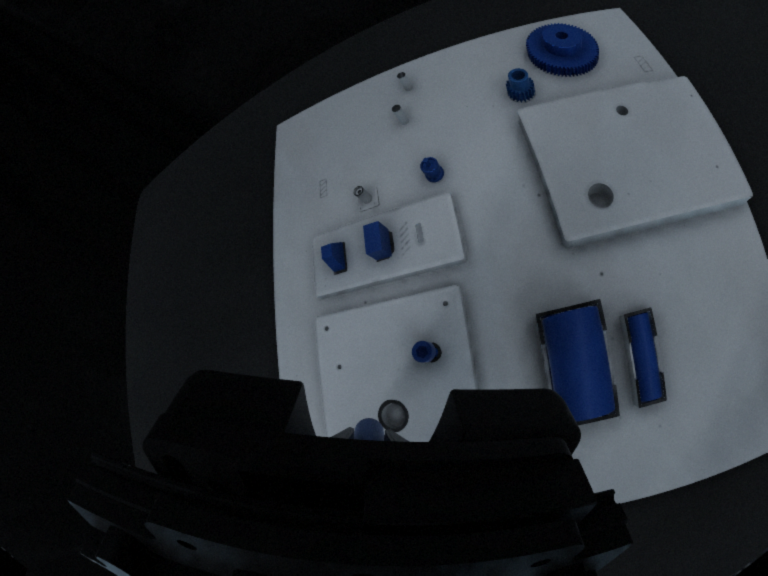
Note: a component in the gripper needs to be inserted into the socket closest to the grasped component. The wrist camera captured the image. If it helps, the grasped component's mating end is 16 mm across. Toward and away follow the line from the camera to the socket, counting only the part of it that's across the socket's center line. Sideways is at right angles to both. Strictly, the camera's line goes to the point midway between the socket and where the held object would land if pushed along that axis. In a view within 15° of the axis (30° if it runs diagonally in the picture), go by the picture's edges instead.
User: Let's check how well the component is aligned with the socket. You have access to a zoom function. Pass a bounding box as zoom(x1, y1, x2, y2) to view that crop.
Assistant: zoom(310, 360, 440, 490)
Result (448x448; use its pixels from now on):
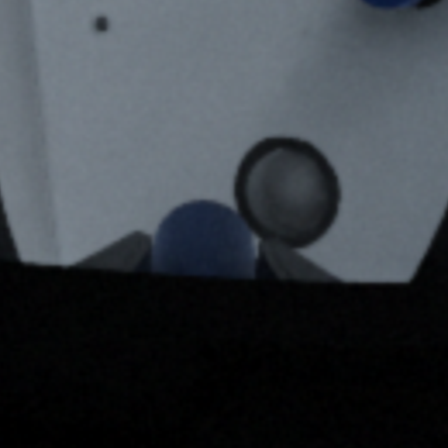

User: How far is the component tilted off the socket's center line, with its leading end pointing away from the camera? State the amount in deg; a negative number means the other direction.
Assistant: +23.6

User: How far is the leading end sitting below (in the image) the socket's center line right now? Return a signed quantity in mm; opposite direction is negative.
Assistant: +4.0

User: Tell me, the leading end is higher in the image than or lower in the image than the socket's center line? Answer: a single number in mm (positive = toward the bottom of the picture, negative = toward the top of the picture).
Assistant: +4.0

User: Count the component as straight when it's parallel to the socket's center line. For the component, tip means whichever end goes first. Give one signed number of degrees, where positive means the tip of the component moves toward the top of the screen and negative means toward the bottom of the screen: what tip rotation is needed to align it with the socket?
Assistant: -15.7
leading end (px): (203, 246)
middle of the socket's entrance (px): (286, 193)
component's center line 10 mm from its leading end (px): (203, 265)
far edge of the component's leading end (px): (159, 267)
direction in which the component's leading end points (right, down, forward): [-0.04, 0.11, 0.99]
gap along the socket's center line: 39.3 mm
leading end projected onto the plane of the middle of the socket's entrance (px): (301, 209)
